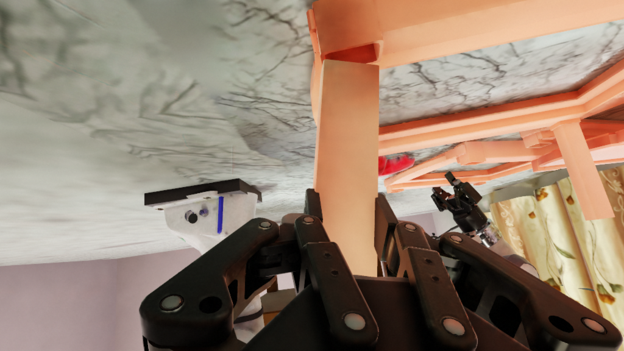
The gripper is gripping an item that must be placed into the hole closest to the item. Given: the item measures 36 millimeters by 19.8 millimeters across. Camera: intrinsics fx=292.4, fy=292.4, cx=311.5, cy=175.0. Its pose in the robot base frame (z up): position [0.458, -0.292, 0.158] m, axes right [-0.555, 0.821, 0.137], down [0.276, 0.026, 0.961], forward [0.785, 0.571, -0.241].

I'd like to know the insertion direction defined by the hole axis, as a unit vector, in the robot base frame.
[0.00, 0.00, -1.00]
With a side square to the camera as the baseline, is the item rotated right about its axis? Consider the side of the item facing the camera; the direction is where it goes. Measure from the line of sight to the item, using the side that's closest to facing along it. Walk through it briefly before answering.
Across its leading end, its midline runs from (321, 68) to (375, 74)
Square to the camera, that would run from (321, 71) to (376, 71)
So it's rolled about 10° right
Answer: yes
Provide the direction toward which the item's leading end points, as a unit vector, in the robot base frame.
[-0.10, 0.18, -0.98]
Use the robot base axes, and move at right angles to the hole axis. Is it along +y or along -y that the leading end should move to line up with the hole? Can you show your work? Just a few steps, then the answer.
Move right ≈ 3.6 mm, along [-0.74, 0.67, 0.00]
Move farther from the camera ≈ 0.3 mm, along [0.67, 0.74, 0.00]
y: 3.6 × 0.67 + 0.3 × 0.74 = 2.6 mm
Answer: +y
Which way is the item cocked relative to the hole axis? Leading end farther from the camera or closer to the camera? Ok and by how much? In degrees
farther, 4°
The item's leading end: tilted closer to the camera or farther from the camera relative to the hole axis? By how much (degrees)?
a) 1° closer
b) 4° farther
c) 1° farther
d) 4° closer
b
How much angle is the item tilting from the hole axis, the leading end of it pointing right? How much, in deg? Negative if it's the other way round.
+11
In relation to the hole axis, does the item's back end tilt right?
no
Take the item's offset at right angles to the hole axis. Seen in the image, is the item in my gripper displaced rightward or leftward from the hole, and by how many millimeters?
Leftward, 3.6 mm
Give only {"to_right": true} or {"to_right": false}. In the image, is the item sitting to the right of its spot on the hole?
{"to_right": false}
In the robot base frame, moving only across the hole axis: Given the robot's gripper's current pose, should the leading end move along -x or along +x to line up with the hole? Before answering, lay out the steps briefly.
Move right ≈ 3.6 mm, along [-0.74, 0.67, 0.00]
Move farther from the camera ≈ 0.3 mm, along [0.67, 0.74, 0.00]
x: 3.6 × -0.74 + 0.3 × 0.67 = -2.5 mm
Answer: -x
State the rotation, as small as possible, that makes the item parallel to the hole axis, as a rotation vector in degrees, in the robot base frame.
[-10, -6, 0]
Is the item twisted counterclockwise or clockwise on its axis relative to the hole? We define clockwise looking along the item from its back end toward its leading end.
clockwise
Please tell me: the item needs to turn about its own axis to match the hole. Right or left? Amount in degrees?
left, 14°
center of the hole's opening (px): (351, 57)
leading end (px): (348, 71)
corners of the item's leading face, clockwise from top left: (323, 58), (380, 65), (371, 82), (320, 77)
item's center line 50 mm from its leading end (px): (346, 142)
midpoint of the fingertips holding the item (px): (342, 205)
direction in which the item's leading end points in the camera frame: [0.07, -0.96, 0.25]
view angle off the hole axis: 56°
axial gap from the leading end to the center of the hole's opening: 9.6 mm
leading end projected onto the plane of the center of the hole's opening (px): (346, 58)
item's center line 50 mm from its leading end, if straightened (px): (362, 142)
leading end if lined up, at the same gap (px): (354, 70)
